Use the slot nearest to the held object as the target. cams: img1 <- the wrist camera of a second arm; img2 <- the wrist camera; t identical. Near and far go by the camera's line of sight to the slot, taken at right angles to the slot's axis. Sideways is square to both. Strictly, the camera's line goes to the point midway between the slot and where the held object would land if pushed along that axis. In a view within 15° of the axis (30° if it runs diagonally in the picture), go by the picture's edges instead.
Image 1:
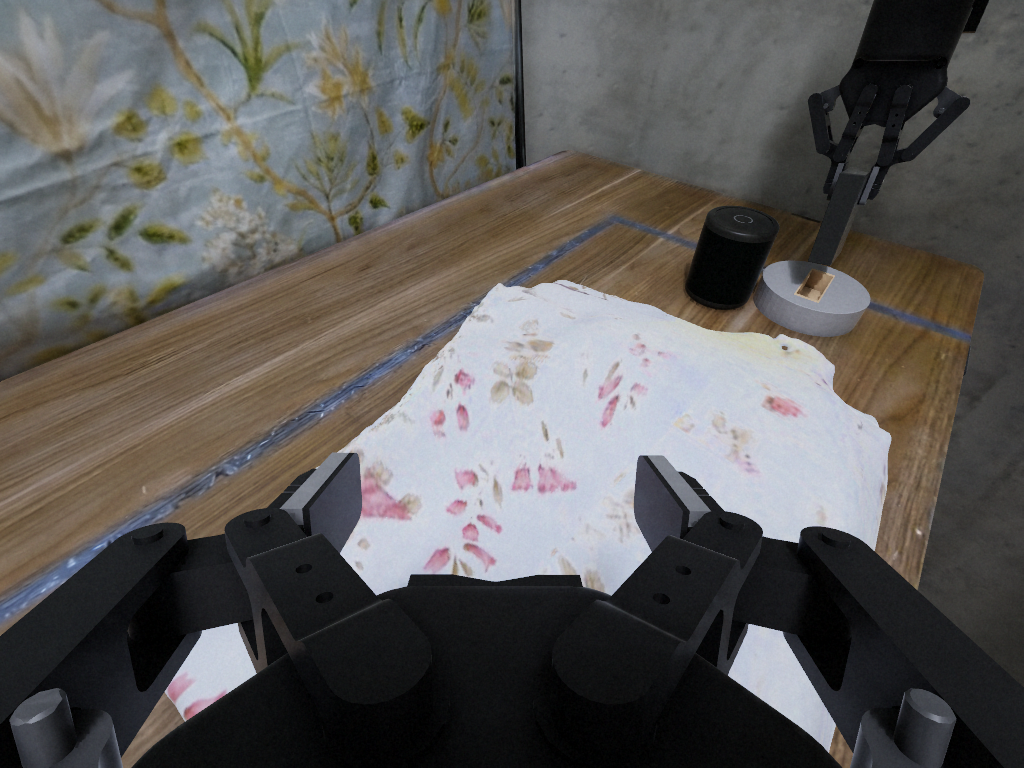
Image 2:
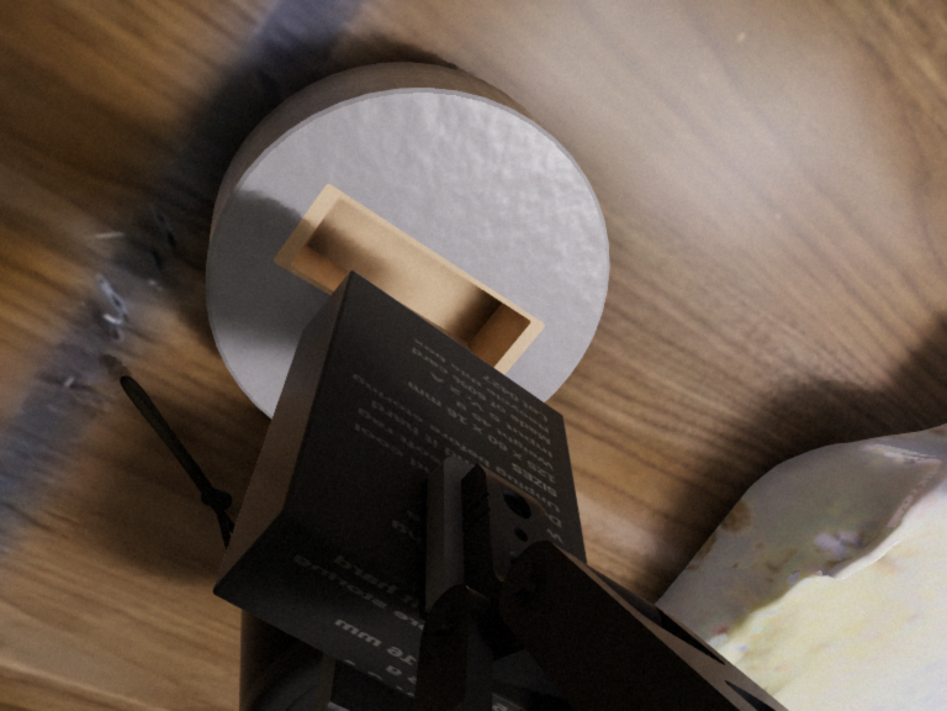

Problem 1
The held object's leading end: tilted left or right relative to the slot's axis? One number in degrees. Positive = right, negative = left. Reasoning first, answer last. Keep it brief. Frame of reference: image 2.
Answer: Leading end at (436,374)
50 mm back along its center line: (428,495)
If it were straight, that would be at (476,492)
The difference has a component of 45.9 px left
At about 4.69 px/mm, that's 45.9 / 4.69 = 9.8 mm
Its rear end leans asin(9.8 / 50) = 11° that way, so its leading end points right
So: 11
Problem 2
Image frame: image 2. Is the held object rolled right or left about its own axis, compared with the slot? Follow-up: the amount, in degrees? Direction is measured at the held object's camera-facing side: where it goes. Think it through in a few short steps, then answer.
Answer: Across its leading end, its midline runs from (326,300) to (537,442)
Matched to the slot, that would run from (325,300) to (537,442)
So it's rolled about 0°
So: 0°
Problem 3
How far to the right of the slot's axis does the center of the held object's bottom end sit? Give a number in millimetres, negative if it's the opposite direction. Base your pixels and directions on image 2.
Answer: -2.0
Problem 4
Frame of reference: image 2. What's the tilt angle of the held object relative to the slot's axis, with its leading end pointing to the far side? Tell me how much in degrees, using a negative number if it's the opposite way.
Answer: 3
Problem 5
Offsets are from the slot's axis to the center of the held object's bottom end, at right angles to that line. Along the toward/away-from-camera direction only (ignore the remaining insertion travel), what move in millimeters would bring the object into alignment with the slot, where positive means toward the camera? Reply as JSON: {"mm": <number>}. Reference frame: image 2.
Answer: {"mm": 5.6}
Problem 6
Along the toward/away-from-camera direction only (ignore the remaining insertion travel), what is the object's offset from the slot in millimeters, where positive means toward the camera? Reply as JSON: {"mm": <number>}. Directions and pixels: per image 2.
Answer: {"mm": -5.6}
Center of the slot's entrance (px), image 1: (815,284)
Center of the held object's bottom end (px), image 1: (824,257)
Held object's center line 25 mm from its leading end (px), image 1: (832,235)
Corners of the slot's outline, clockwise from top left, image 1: (812,270), (833,276), (818,300), (796,293)
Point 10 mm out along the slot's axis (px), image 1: (819,277)
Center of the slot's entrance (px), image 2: (416,294)
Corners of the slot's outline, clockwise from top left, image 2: (338,196), (531,321), (483,379), (289,265)
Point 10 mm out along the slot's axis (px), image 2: (422,309)
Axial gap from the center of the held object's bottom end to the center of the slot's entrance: 36.2 mm
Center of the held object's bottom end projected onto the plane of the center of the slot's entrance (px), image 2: (415,312)
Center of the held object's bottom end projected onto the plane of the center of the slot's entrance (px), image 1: (810,284)
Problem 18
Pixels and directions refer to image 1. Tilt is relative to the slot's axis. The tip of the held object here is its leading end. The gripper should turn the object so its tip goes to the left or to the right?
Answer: So the tip goes to the left.
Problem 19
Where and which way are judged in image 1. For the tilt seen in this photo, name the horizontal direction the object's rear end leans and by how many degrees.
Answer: Left, 7°
